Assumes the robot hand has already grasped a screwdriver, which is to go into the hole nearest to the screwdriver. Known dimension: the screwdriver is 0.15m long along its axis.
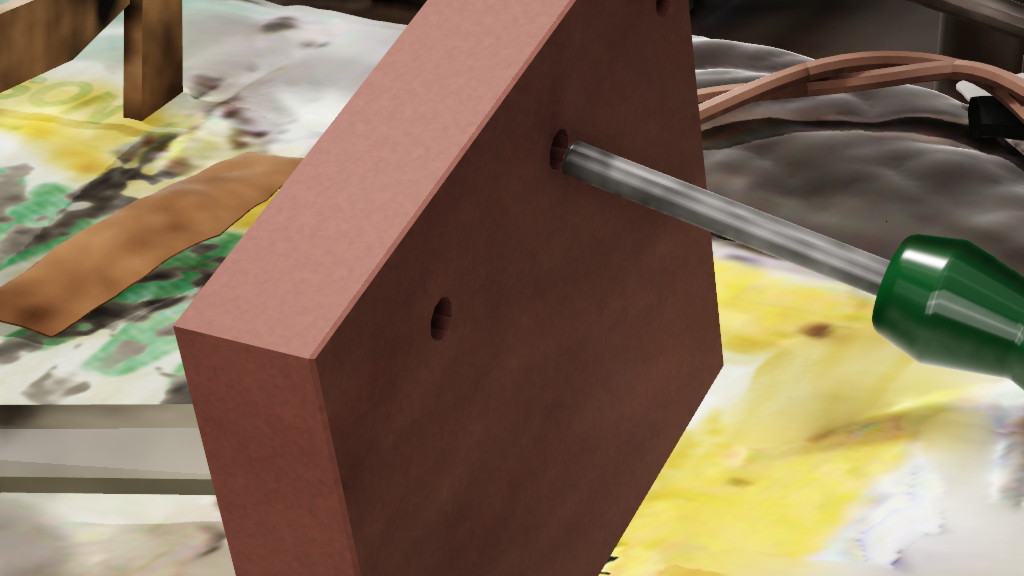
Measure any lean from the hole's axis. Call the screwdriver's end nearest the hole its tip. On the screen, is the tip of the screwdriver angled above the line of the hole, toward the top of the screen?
Yes

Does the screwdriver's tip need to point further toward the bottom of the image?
Yes

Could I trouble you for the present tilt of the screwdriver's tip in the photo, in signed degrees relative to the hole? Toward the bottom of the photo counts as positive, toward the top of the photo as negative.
-9°

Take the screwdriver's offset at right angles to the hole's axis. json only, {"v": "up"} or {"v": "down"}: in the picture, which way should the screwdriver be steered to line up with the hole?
{"v": "up"}

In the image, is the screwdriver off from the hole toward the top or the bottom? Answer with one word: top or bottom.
bottom

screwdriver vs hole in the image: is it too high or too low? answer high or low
low

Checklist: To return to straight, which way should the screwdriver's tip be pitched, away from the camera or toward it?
The tip should be pitched 7° away from the camera.

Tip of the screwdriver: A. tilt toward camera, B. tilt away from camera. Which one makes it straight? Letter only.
B

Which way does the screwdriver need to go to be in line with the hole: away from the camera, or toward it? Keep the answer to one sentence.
It needs to go toward the camera.
